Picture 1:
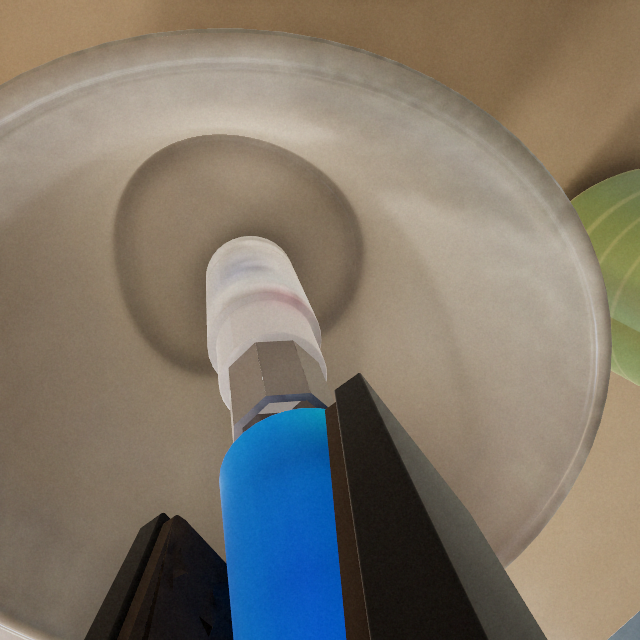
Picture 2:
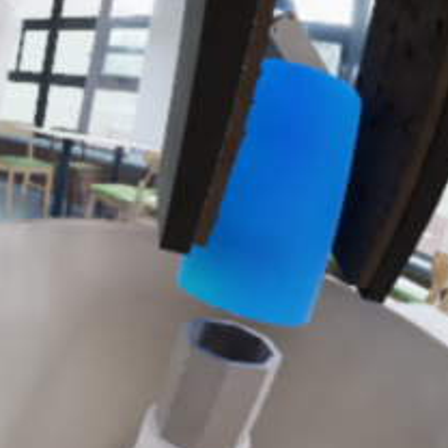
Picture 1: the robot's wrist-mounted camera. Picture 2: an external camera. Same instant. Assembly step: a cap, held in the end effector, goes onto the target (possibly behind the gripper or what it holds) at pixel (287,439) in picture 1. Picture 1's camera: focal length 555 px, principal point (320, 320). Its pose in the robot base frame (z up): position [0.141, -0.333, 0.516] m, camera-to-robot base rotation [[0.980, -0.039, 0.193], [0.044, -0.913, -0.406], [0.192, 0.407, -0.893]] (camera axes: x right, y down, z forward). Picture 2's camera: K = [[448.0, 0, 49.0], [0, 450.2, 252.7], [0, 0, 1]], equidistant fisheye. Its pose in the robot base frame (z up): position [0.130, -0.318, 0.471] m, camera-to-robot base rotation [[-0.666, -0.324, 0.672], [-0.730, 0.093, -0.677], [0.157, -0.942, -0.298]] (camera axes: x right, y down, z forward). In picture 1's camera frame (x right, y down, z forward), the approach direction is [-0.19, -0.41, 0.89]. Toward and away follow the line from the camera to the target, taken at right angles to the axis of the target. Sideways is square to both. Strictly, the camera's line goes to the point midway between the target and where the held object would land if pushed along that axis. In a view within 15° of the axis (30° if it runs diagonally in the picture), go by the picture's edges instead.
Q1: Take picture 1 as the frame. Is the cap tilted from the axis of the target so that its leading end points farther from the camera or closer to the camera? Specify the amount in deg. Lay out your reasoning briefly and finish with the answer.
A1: If it were straight, the cap would be seen about 40° from end-on
It's seen about 46° from end-on
Its back end leans 46 - 40 = 6° farther from the camera, so its leading end points closer to the camera
Answer: Closer, 6°
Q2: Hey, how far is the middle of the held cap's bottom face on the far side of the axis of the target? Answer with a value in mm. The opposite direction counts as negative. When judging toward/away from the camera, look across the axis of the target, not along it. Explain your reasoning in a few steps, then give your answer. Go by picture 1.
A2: Picture 1: leading end at (298, 469), target at (287, 439)
Picture 2: leading end at (242, 299), target at (232, 341)
Let g be the gap along the axis, d the offset away from picture 1's camera, and s the offset to the right in picture 1
s ≈ 0.5 mm
In picture 1 it looks 4.7 mm out along the axis: 0.6 g + 0.8 d = 4.7
In picture 2 it looks 7.3 mm out along the axis: 0.92 g + 0.38 d + 0.04 s = 7.3
Solving: g = 7.9 mm, d = -0.1 mm
Answer: -0.1
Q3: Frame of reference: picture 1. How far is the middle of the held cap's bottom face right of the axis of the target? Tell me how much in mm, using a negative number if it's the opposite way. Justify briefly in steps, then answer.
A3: Leading end at (298, 469), target at (287, 439)
Gap along the axis ≈ 7.9 mm
Pushed straight on, it lands at (290, 438)
Its miss has a component of 3.0 px right
Scale that way ≈ 6.04 px/mm
Offset = 3.0 / 6.04 = 0.5 mm
Answer: 0.5
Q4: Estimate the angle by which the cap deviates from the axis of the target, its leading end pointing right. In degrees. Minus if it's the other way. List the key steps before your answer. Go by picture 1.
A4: Leading end at (298, 469)
20 mm back along its center line: (328, 584)
If it were straight, that would be at (324, 575)
The difference has a component of 2.3 px right
At about 8.22 px/mm, that's 2.3 / 8.22 = 0.3 mm
Its back end leans asin(0.3 / 20) = 1° that way, so its leading end points left
Answer: -1
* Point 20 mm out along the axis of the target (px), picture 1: (308, 528)
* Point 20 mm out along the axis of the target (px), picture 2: (265, 230)
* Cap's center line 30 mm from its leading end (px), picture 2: (286, 123)
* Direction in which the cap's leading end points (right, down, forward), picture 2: [-0.20, 0.96, 0.21]
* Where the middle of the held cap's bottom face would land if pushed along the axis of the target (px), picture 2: (229, 340)
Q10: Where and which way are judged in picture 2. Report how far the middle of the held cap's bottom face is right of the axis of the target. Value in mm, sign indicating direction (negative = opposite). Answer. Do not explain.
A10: -0.5
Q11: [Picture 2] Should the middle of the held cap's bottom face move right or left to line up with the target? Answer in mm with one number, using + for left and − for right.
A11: -0.5
